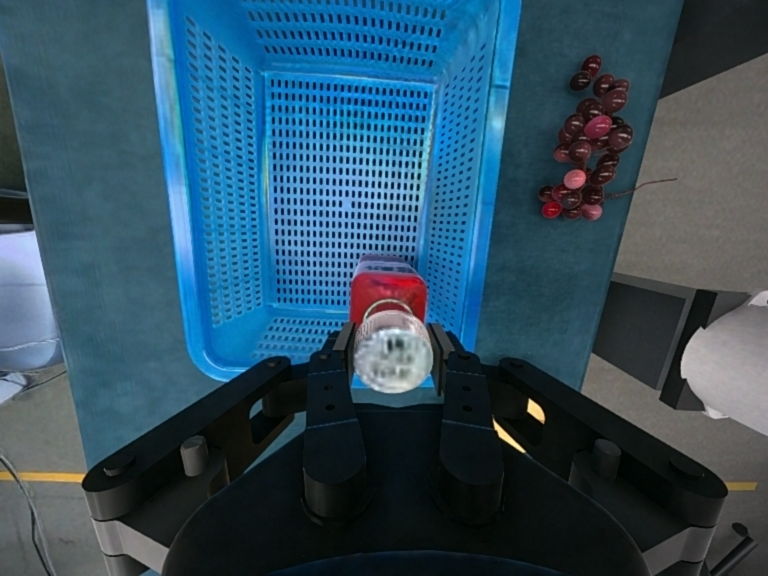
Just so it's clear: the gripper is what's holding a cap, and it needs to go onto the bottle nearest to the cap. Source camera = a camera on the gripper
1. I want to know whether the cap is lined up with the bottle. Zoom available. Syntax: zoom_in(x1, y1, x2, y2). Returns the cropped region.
zoom_in(340, 250, 470, 380)
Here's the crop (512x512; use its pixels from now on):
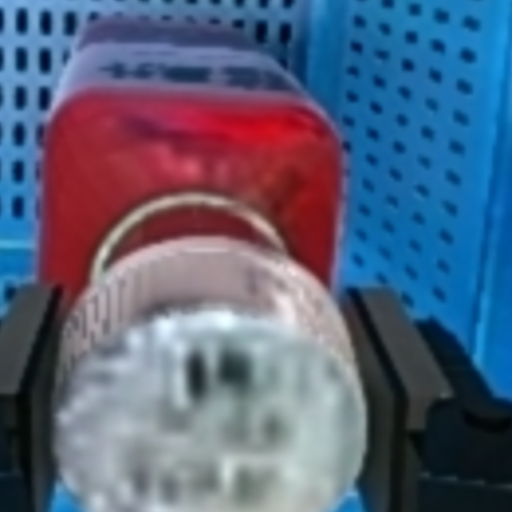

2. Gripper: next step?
Tilt the cap's tail end 3.5° right and 8.6° closer to the camera, pivoting on its leading end. Move the cap 3.5 mm farther from the camera. Then slide it straight on.

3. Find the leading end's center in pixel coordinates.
(204, 368)

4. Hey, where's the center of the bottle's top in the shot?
(200, 338)

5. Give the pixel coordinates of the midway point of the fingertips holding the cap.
(205, 365)

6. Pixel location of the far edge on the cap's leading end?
(224, 485)

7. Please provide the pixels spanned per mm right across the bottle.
6.5

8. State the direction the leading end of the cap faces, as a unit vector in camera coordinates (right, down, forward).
[0.00, -0.38, 0.93]

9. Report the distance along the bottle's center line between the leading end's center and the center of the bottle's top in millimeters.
18.4 mm

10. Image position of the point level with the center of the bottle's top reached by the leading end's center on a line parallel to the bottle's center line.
(196, 316)
